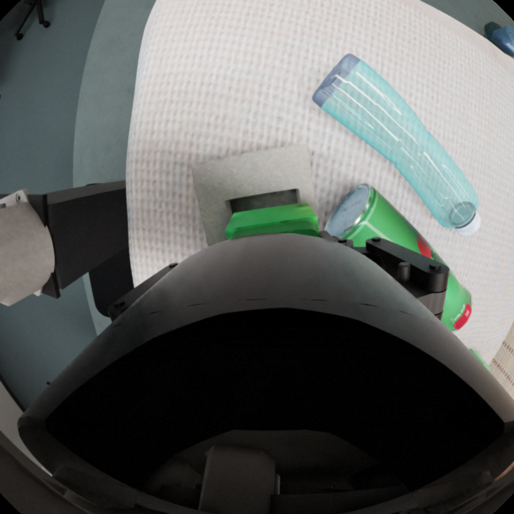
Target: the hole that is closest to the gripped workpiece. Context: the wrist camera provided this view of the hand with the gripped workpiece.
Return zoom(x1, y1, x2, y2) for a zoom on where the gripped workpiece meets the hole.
zoom(180, 150, 380, 350)
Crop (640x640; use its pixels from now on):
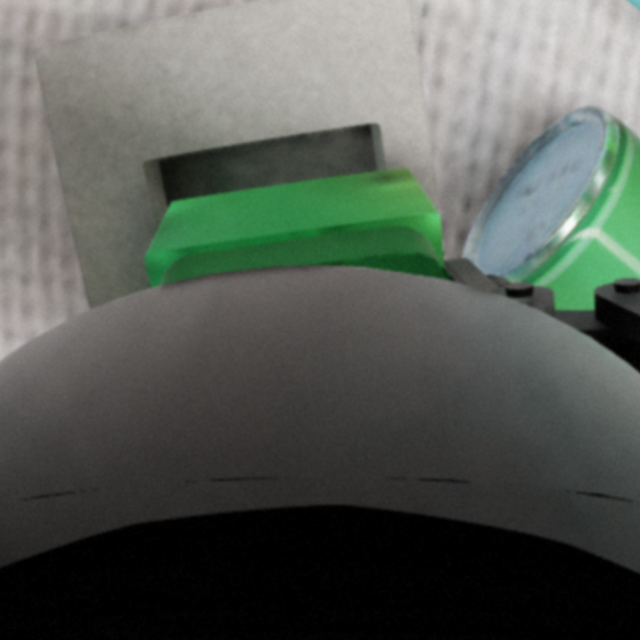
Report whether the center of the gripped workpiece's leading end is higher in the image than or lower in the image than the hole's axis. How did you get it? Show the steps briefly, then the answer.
Leading end at [305, 294], hole at [279, 256]
Gap along the axis ≈ 4.3 mm
Pushed straight in, it lands at [305, 290]
Its miss has a component of 33.9 px down in the image
Scale that way ≈ 3.57 px/mm
Offset = 33.9 / 3.57 = 9.5 mm
=> lower
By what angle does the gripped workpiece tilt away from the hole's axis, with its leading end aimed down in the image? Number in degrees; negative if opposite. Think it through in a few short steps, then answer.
Leading end at [305, 294]
10 mm back along its center line: [306, 309]
If it were straight, that would be at [306, 305]
The difference has a component of 4.1 px down in the image
At about 3.74 px/mm, that's 4.1 / 3.74 = 1.1 mm
Its tail end leans asin(1.1 / 10) = 6° that way, so its leading end points up in the image
=> -6
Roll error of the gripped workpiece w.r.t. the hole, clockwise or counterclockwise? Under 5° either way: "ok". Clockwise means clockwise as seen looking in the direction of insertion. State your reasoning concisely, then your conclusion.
Across its leading end, its midline runs from [192, 310] to [420, 279]
Matched to the hole, that would run from [192, 311] to [420, 278]
So it's rolled about 1° clockwise
=> ok
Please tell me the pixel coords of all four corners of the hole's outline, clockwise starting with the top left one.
[142, 161], [379, 122], [408, 347], [187, 380]
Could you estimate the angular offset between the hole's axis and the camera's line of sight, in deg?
13
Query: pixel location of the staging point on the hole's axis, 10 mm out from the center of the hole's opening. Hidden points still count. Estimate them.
[279, 265]
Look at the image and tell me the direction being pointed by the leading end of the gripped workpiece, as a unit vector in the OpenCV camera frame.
[0.04, -0.44, 0.90]
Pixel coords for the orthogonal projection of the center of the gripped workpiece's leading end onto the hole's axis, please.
[279, 259]
